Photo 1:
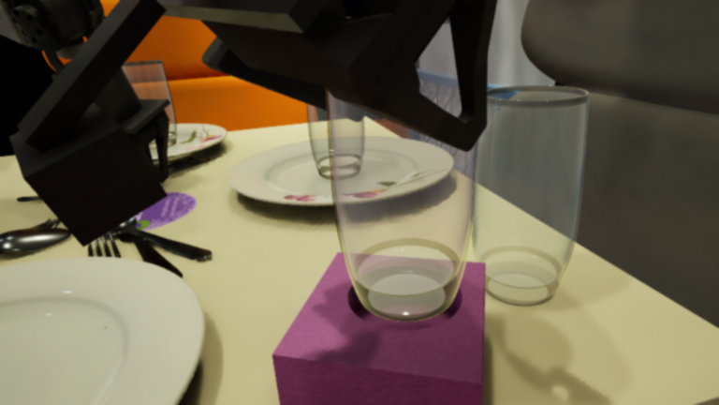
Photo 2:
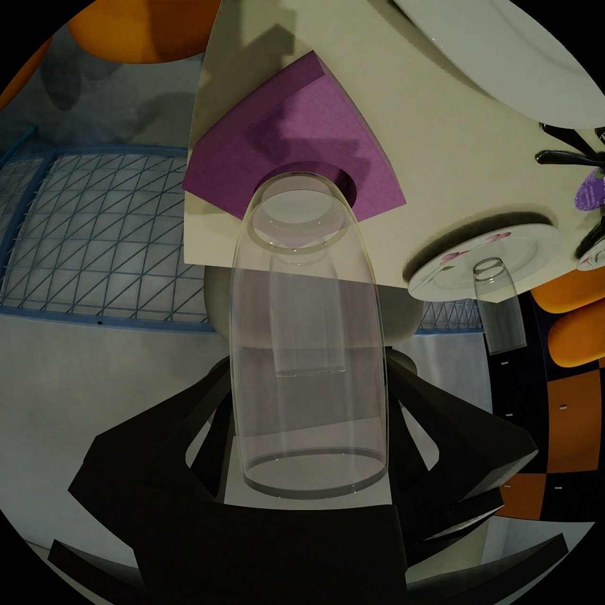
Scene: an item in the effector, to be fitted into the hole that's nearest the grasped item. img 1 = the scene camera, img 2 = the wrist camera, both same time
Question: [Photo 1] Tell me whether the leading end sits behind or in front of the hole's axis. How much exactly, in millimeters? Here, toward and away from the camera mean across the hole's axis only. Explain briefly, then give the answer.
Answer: Photo 1: leading end at (406, 294), hole at (404, 294)
Photo 2: leading end at (296, 202), hole at (305, 200)
Let g be the gap along the axis, d the offset away from photo 1's camera, and s the offset to the right in photo 1
s ≈ 1.2 mm
In photo 1 it looks 0.0 mm out along the axis: 0.84 g + 0.54 d = 0.0
In photo 2 it looks -4.8 mm across the axis (right is positive): 0.67 d - 0.74 s = -4.8
Solving: g = 3.8 mm, d = -5.8 mm
So: In front, 5.8 mm

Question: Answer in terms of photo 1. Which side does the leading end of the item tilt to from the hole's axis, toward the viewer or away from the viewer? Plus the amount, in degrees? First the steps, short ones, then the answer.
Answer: If it were straight, the item would be seen about 57° from end-on
It's seen about 56° from end-on
Its tail end leans 57 - 56 = 1° toward the viewer, so its leading end points away from the viewer
So: Away, 1°
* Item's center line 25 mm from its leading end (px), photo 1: (404, 252)
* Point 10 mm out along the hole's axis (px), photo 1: (403, 278)
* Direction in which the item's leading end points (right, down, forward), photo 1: [0.07, 0.92, 0.39]
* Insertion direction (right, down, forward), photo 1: [0.06, 0.93, 0.36]
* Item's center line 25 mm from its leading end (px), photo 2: (299, 237)
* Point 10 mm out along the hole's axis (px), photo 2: (306, 213)
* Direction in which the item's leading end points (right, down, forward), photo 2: [-0.06, -0.94, 0.34]
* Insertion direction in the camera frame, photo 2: [-0.07, -0.95, 0.31]
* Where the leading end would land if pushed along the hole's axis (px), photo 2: (296, 197)
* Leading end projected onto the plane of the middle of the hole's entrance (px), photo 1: (406, 300)

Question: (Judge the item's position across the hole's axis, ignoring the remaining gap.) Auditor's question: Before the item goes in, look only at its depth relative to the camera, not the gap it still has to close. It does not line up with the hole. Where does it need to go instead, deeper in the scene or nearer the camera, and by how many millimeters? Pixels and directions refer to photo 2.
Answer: Deeper in the scene, 3.5 mm

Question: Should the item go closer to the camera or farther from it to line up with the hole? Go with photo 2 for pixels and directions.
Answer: Farther
